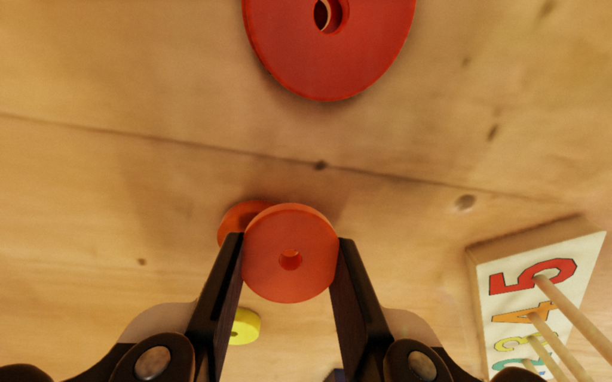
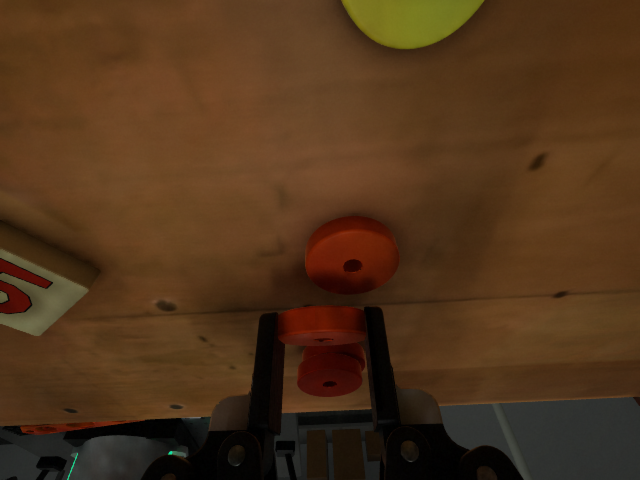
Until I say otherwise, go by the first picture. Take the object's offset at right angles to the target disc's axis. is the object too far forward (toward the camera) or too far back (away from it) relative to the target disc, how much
too far forward, 14.6 mm
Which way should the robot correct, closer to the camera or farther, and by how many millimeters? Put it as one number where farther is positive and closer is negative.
+14.6 mm
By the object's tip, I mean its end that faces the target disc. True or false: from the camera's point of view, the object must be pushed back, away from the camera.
True
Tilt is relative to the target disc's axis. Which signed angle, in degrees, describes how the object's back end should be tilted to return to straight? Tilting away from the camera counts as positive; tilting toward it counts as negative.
+22°
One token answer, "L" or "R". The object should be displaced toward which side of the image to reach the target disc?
L
